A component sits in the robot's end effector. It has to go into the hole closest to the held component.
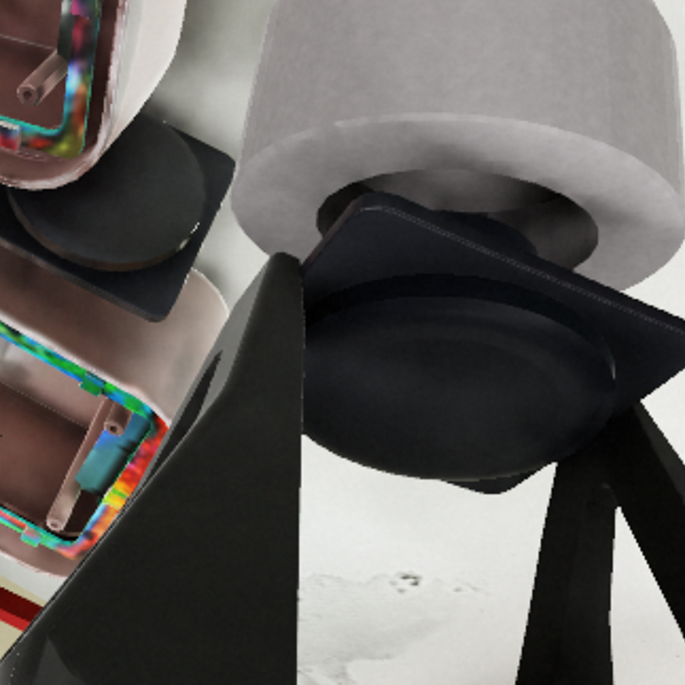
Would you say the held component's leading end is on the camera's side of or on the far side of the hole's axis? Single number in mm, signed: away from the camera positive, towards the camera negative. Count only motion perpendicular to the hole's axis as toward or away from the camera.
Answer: 0.0

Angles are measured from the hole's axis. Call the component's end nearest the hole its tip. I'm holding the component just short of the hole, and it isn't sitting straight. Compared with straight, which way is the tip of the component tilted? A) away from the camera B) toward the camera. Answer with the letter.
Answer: A

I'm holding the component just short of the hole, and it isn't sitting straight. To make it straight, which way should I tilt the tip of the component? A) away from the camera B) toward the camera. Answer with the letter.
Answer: B
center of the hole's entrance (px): (456, 236)
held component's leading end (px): (452, 270)
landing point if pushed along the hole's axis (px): (454, 236)
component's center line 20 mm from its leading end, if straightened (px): (441, 397)
